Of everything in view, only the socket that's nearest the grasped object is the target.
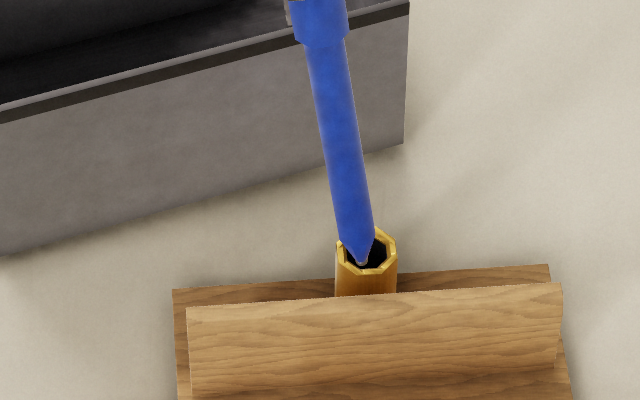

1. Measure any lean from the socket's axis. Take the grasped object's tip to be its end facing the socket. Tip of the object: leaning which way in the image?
Right

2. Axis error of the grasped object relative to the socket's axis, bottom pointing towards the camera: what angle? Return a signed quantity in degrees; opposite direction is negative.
0

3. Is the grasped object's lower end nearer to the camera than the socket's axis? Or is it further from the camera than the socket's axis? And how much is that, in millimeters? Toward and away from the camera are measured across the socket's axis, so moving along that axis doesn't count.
nearer, 7 mm

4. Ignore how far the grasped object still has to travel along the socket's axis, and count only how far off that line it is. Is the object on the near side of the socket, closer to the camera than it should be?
Yes
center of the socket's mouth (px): [366, 250]
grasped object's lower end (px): [362, 263]
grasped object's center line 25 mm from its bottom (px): [352, 209]
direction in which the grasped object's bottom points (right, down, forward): [0.12, 0.61, 0.78]
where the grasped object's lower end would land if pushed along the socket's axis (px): [362, 269]
